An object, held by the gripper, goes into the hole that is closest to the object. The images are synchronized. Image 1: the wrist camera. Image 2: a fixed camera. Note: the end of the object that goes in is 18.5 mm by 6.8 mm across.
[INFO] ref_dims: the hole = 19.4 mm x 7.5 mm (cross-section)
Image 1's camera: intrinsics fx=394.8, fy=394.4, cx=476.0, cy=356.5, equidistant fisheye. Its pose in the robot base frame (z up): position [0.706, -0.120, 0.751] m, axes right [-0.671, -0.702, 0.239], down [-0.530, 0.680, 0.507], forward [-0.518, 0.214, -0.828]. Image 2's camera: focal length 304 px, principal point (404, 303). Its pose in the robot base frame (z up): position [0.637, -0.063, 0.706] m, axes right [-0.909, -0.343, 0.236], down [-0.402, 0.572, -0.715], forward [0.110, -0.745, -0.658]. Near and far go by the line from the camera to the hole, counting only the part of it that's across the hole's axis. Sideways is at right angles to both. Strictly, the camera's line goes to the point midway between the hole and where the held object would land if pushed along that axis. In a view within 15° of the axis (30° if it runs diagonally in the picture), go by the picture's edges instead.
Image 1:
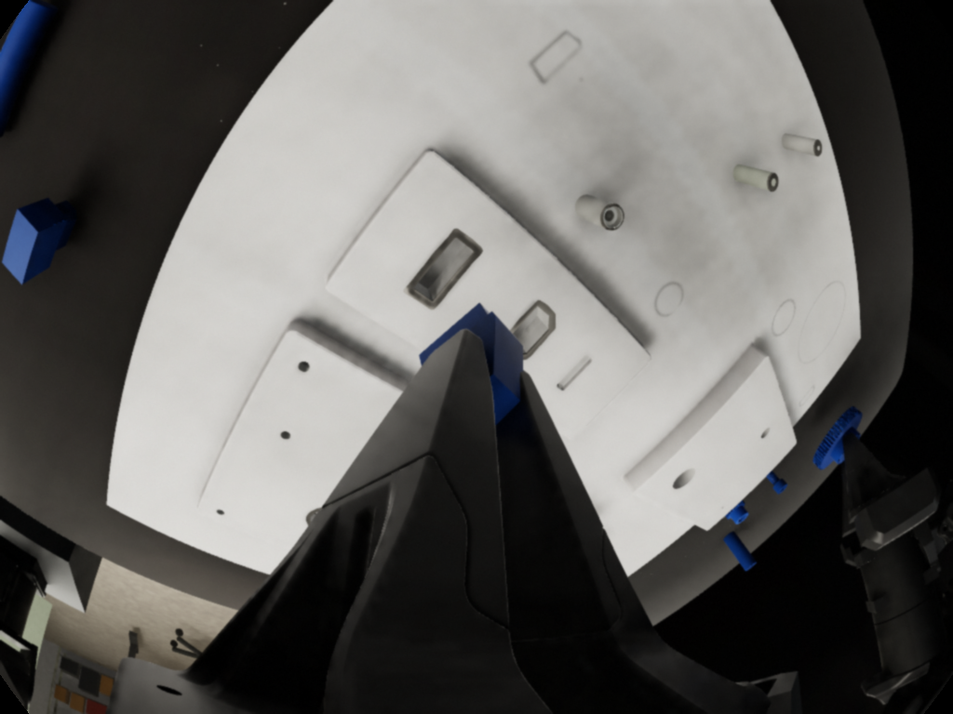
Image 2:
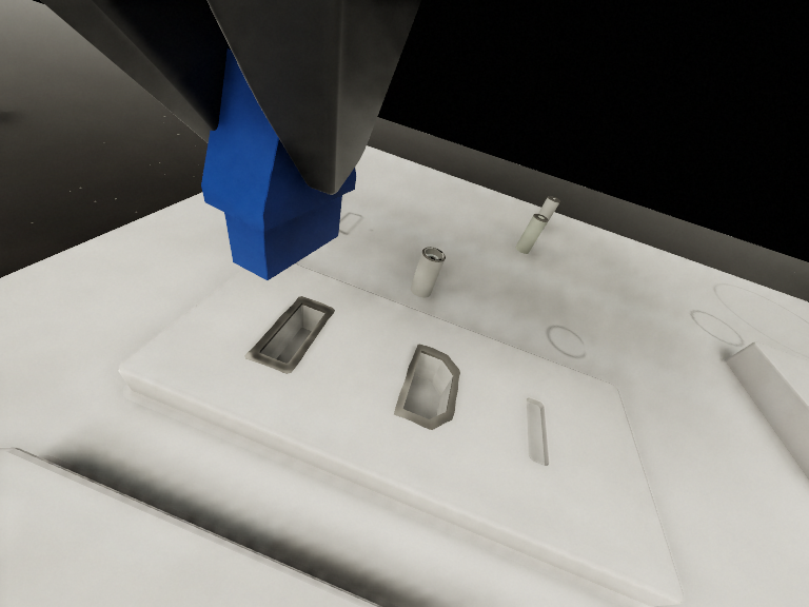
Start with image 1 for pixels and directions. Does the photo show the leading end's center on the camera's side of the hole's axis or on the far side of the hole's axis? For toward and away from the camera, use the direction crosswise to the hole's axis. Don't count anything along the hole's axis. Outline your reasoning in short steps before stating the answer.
Image 1: leading end at (458, 338), hole at (443, 270)
Image 2: leading end at (291, 247), hole at (295, 330)
Let g be the gap along the axis, d the offset away from image 1's camera, and s the offset to the right in image 1
s ≈ -4.1 mm
In image 1 it looks 15.3 mm out along the axis: 0.35 g + 0.93 d + 0.05 s = 15.3
In image 2 it looks 14.4 mm out along the axis: 0.65 g - 0.64 d + 0.41 s = 14.4
Solving: g = 30.0 mm, d = 5.4 mm
Answer: far side
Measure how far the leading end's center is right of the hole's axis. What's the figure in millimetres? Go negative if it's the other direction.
-4.1
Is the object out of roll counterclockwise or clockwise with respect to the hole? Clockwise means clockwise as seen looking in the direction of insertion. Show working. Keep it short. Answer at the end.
Across its leading end, its midline runs from (428, 363) to (488, 312)
Matched to the hole, that would run from (433, 367) to (484, 308)
So it's rolled about 10° clockwise
Answer: clockwise
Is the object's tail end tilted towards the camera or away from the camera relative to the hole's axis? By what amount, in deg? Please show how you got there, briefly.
Leading end at (458, 338)
10 mm back along its center line: (467, 360)
If it were straight, that would be at (467, 360)
The difference has a component of 0.6 px towards the camera
At about 4.0 px/mm, that's 0.6 / 4.0 = 0.2 mm
Its tail end leans asin(0.2 / 10) = 1° that way, so its leading end points away from the camera
Answer: towards, 1°
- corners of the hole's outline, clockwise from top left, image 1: (455, 236), (474, 252), (432, 302), (412, 288)
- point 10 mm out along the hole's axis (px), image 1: (449, 281)
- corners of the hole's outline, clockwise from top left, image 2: (301, 302), (326, 311), (287, 364), (258, 352)
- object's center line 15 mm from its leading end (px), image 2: (290, 158)
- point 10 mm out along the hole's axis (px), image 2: (295, 302)
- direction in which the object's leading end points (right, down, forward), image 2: [-0.23, 0.72, 0.65]
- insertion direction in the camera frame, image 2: [-0.24, 0.72, 0.66]
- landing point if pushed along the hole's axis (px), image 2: (292, 351)
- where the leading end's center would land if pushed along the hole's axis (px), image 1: (438, 291)
